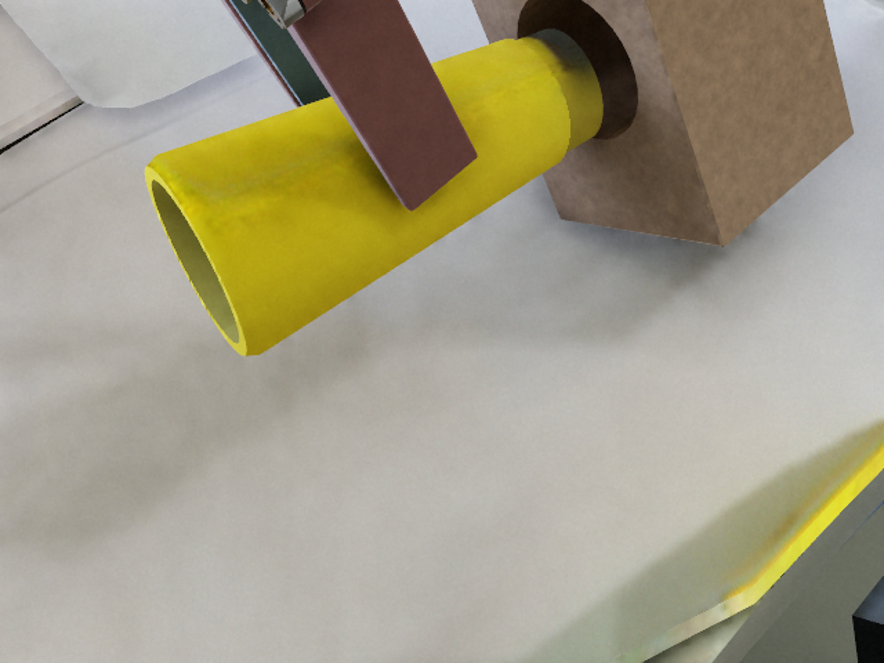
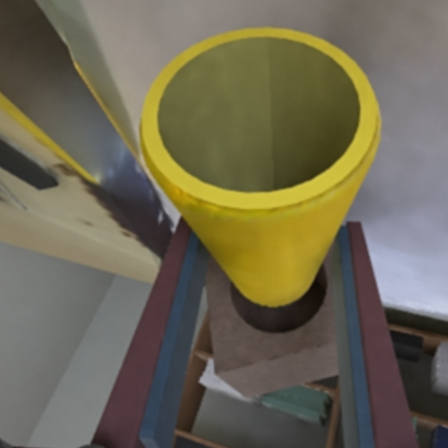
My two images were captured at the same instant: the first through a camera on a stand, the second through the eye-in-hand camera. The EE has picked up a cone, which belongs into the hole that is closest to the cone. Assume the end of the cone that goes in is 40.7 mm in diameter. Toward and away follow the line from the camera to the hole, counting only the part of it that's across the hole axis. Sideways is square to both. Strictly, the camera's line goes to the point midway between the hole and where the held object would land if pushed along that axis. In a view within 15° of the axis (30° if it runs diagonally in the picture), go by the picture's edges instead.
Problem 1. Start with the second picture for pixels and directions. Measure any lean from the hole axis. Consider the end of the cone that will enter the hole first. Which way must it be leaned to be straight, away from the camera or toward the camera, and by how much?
Toward the camera, 8°
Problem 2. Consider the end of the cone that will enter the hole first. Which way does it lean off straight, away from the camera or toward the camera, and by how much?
Away from the camera, 8°
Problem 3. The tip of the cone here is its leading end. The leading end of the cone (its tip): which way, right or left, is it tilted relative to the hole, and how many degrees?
Left, 5°
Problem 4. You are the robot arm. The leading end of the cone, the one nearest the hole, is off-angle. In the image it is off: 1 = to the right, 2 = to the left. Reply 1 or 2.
2
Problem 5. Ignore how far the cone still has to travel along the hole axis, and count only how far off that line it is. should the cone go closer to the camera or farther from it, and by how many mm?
closer to the camera, 2.5 mm
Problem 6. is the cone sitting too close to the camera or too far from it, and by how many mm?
too far from the camera, 2.5 mm
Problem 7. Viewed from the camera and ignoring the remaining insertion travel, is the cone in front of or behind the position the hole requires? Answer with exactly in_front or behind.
behind
